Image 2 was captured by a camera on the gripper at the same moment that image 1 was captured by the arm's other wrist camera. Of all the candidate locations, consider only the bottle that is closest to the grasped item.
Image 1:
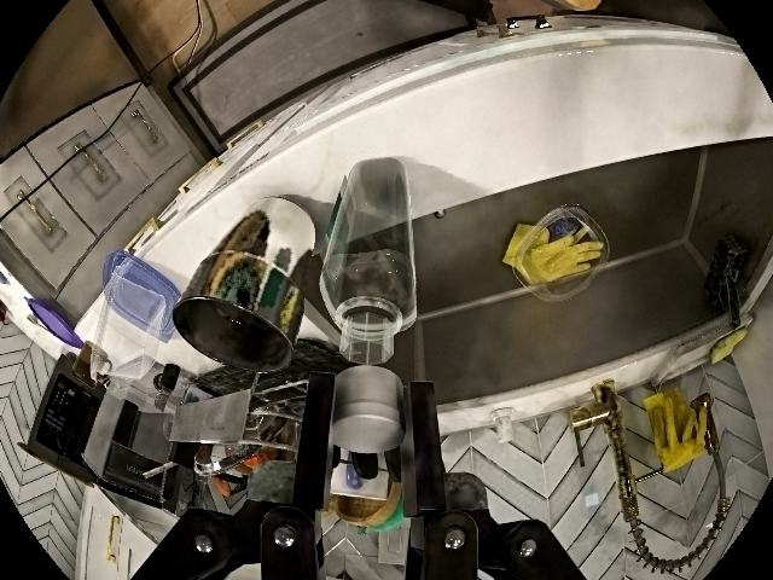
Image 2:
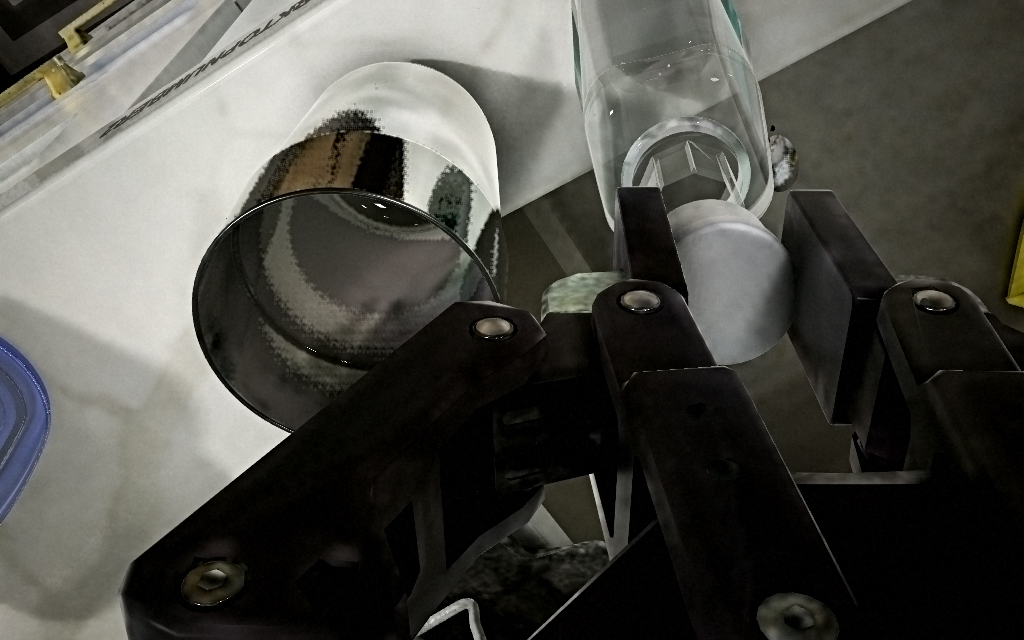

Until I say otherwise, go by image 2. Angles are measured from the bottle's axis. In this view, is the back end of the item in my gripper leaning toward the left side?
No

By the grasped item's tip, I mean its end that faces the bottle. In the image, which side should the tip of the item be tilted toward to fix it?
Right

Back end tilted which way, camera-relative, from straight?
Toward the camera.

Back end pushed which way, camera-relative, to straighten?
Away from the camera.

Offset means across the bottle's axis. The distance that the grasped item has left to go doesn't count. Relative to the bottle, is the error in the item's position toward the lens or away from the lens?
Away from the lens

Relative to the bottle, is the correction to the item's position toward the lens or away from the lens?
Toward the lens
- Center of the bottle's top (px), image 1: (366, 353)
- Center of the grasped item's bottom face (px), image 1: (367, 387)
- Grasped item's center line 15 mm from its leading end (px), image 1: (366, 426)
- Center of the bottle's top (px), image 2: (693, 212)
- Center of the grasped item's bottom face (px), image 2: (706, 264)
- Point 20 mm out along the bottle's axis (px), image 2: (707, 269)
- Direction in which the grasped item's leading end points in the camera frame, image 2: [0.01, -0.33, 0.95]
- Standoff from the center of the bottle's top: 10.6 mm
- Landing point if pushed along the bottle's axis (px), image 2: (699, 234)
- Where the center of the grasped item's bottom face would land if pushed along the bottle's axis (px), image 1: (369, 360)
